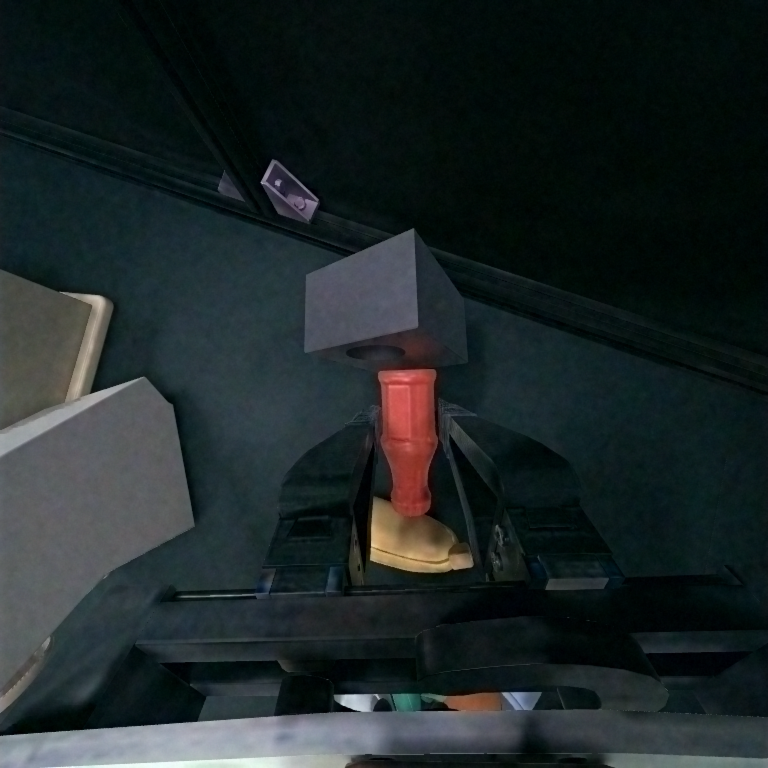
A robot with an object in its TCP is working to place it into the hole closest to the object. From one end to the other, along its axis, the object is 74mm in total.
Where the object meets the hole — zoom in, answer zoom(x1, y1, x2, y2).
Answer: zoom(250, 260, 560, 570)
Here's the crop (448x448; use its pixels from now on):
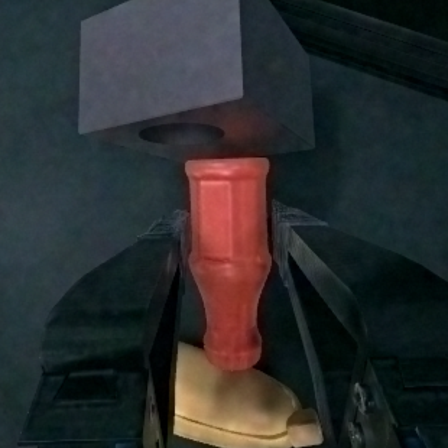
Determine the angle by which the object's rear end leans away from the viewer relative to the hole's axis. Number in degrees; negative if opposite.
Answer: 12
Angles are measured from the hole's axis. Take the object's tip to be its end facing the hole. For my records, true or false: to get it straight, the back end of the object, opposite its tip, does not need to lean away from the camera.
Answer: True
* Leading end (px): (226, 158)
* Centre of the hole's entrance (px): (181, 135)
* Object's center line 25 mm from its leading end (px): (229, 226)
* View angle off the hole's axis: 75 deg
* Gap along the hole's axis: 9.5 mm
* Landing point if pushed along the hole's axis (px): (225, 133)
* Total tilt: 12 deg
